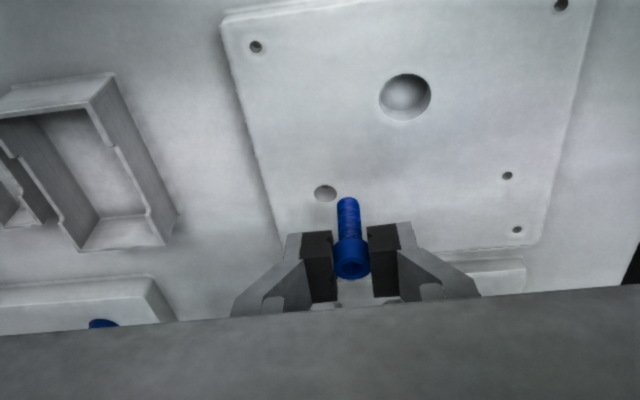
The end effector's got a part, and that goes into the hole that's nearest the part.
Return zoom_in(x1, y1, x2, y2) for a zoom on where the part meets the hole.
zoom_in(260, 150, 400, 290)
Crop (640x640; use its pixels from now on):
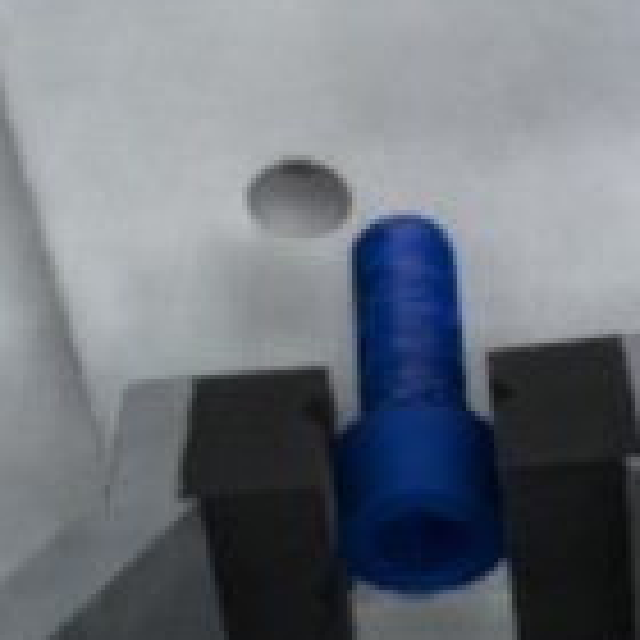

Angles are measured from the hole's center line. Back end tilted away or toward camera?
away

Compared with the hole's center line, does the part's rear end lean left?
No

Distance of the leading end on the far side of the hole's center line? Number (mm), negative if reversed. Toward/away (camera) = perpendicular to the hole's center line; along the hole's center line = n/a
-7

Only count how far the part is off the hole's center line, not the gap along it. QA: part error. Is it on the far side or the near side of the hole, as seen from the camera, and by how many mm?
Near side, 7 mm

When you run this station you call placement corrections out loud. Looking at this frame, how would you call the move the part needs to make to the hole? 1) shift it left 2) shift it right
1

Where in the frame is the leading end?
(402, 250)

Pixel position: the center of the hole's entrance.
(298, 202)

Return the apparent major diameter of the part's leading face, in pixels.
104

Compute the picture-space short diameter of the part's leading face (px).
71

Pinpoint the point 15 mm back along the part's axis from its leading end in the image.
(412, 397)

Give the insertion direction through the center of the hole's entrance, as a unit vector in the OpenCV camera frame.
[0.03, -0.64, 0.76]

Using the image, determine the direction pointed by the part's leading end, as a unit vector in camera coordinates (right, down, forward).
[-0.01, -0.71, 0.70]

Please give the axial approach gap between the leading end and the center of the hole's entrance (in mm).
14

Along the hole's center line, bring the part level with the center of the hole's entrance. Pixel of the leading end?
(399, 141)

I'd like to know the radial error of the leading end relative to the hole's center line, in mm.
11
